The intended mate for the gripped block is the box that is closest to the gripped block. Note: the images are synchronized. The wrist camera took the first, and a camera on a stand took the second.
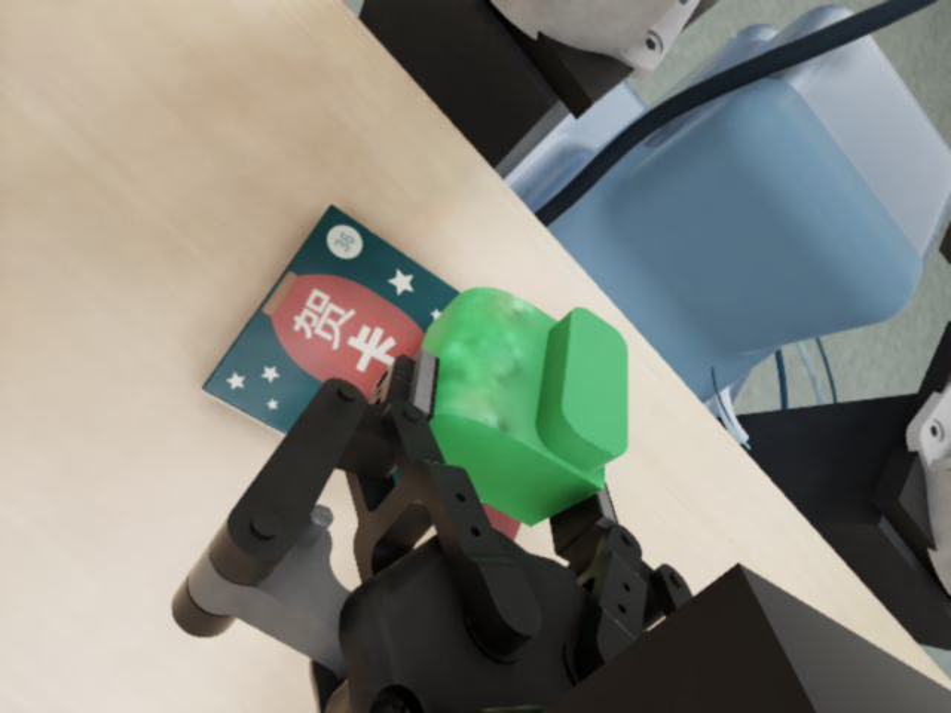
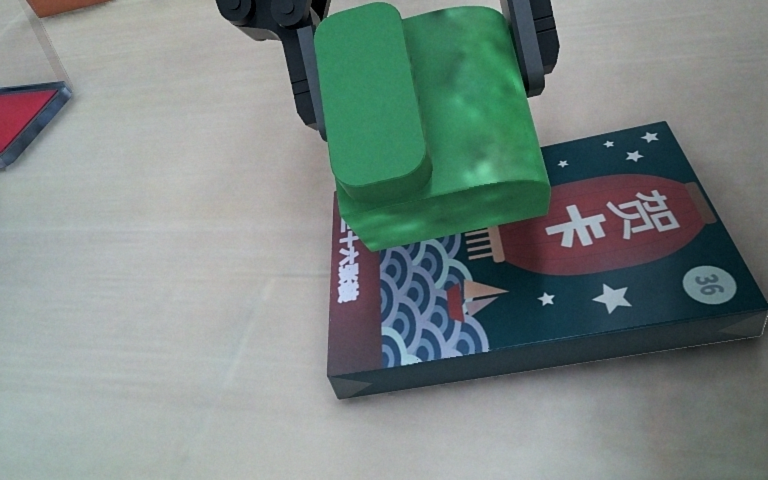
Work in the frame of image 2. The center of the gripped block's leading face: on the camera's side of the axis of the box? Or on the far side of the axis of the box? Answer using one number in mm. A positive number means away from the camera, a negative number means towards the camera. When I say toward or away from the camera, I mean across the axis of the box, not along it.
14.2
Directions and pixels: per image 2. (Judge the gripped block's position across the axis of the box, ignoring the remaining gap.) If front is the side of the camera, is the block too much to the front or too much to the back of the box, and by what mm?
Too much to the back, 14.2 mm.
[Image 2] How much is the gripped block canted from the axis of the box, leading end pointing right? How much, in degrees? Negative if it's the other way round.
0
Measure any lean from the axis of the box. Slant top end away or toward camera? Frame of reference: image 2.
away
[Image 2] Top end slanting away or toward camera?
toward
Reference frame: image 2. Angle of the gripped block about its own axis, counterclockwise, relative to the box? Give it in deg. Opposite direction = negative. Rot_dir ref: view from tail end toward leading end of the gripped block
1
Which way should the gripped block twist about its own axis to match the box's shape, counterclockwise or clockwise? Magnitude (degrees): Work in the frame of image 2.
Clockwise, 1°
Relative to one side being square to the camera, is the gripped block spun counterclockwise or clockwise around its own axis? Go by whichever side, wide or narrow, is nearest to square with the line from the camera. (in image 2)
Clockwise
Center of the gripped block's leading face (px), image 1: x=476, y=421
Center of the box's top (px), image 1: x=420, y=380
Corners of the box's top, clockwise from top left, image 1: x=330, y=201, x=583, y=373, x=509, y=556, x=199, y=388
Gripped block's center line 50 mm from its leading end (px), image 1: x=560, y=354
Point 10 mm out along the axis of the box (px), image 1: x=428, y=376
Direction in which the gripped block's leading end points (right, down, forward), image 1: [-0.54, 0.52, 0.66]
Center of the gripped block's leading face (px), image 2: x=441, y=154
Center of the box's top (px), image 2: x=510, y=237
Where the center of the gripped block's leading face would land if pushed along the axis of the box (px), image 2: x=457, y=220
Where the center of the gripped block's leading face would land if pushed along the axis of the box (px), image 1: x=442, y=429
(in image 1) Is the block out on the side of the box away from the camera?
Yes
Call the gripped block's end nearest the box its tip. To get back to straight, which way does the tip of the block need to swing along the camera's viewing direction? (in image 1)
Away from the camera
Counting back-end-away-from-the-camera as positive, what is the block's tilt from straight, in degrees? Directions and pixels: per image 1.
18 degrees
